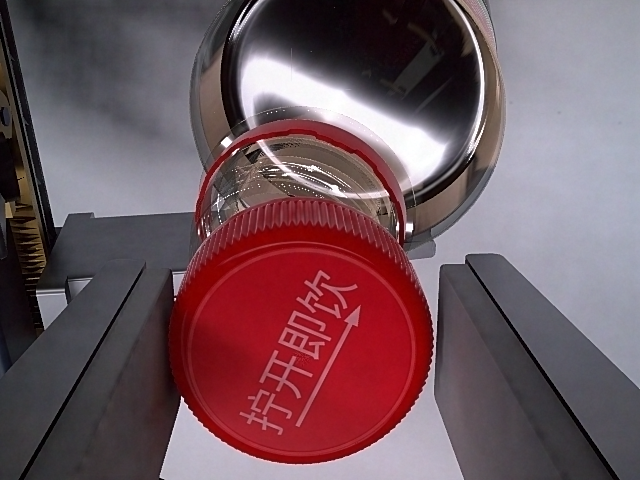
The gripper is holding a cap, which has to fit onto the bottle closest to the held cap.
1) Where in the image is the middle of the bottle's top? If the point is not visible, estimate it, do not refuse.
(281, 271)
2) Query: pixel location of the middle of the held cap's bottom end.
(300, 311)
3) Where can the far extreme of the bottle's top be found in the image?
(255, 343)
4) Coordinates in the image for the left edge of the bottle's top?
(189, 237)
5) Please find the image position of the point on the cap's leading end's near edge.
(338, 200)
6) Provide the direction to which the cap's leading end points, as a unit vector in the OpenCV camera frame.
[-0.04, -0.30, 0.95]
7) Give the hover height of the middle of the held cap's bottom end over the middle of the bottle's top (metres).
0.0045 m
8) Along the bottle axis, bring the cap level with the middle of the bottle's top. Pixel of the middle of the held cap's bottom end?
(307, 291)
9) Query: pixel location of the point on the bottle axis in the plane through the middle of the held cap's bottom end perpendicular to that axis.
(273, 289)
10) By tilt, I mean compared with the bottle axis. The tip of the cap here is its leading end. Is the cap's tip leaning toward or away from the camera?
It's leaning away from the camera.
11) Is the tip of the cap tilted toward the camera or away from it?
away
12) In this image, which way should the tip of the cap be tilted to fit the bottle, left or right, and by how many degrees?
Right, 7 degrees
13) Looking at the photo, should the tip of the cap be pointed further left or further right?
It should be pointed further right.
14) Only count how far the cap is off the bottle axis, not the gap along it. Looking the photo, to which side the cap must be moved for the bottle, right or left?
Left
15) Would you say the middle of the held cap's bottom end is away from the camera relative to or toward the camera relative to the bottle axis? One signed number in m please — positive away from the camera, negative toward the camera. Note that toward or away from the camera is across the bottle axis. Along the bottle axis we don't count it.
+0.0016
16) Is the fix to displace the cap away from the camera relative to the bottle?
No
